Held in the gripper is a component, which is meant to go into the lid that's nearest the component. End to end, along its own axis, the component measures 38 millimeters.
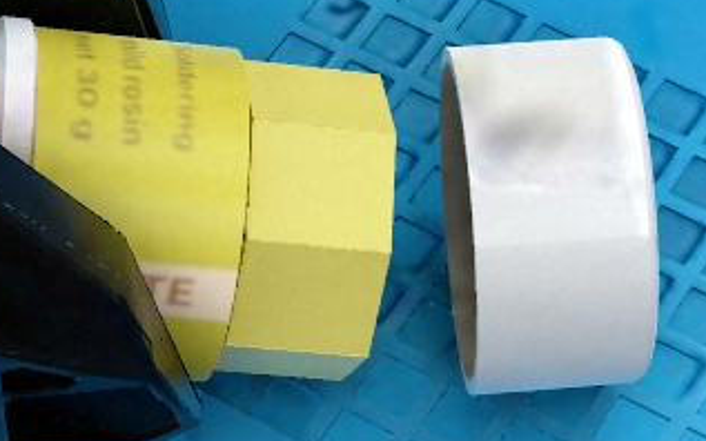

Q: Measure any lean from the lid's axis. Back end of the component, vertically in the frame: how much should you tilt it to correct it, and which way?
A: 9°, down

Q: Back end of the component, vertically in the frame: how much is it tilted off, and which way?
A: 9°, up

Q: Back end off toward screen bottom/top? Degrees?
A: Toward screen top, 9°

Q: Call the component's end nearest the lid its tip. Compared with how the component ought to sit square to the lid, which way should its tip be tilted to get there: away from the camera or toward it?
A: Toward it

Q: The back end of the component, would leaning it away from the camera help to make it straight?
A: Yes

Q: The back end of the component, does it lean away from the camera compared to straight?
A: No
